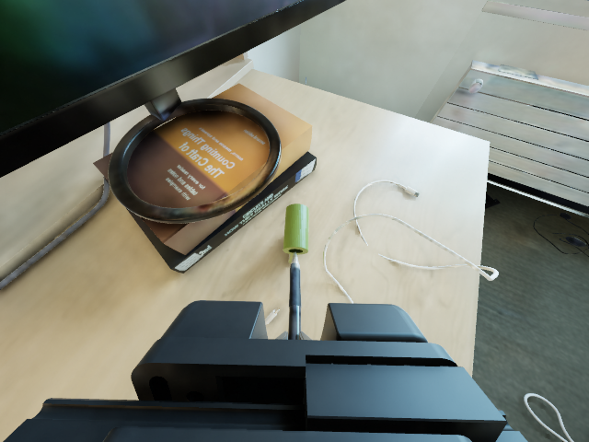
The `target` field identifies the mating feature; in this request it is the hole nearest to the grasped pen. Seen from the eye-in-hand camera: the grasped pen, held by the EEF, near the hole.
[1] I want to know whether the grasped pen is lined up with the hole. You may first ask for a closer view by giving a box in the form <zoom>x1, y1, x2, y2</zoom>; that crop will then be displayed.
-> <zoom>240, 200, 340, 300</zoom>
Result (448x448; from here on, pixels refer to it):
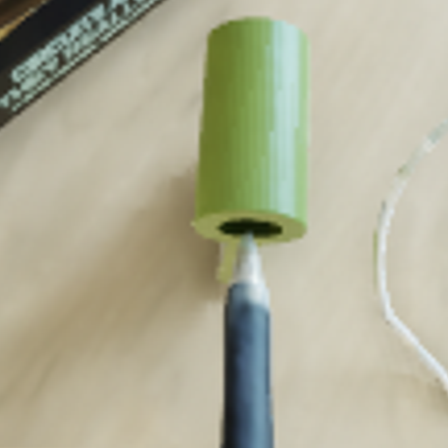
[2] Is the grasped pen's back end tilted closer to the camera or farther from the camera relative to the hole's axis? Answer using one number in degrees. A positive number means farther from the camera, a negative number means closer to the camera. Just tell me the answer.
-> -21
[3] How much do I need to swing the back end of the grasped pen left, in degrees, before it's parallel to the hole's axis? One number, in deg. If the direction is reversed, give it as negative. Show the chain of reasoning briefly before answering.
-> Leading end at (247, 236)
30 mm back along its center line: (244, 348)
If it were straight, that would be at (241, 365)
The difference has a component of 2.9 px right
At about 4.58 px/mm, that's 2.9 / 4.58 = 0.6 mm
Its back end leans asin(0.6 / 30) = 1° that way, so its leading end points left
So: 1
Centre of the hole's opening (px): (250, 229)
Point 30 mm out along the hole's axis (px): (244, 357)
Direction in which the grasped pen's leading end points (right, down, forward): [0.02, -0.68, 0.73]
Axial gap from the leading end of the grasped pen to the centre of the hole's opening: 1.7 mm
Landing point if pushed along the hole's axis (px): (247, 229)
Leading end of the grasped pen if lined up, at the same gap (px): (249, 236)
